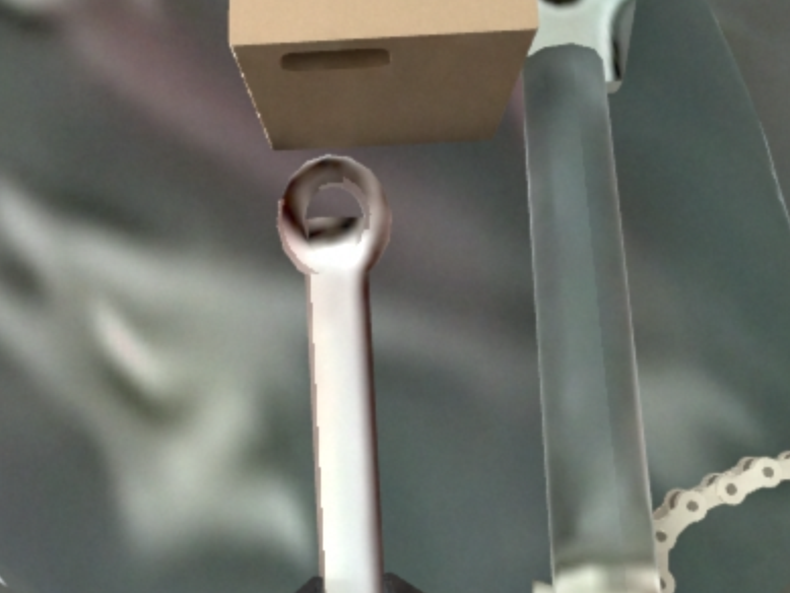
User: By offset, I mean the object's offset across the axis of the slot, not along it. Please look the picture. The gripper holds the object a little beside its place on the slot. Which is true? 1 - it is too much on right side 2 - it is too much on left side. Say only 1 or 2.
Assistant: 2
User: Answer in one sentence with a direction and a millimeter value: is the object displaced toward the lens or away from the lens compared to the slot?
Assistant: It is displaced 4 mm toward the lens.
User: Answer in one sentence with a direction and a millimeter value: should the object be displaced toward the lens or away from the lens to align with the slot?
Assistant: It should be displaced 4 mm away from the lens.
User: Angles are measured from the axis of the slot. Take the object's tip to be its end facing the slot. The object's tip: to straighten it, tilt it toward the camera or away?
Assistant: Away, by 9°.
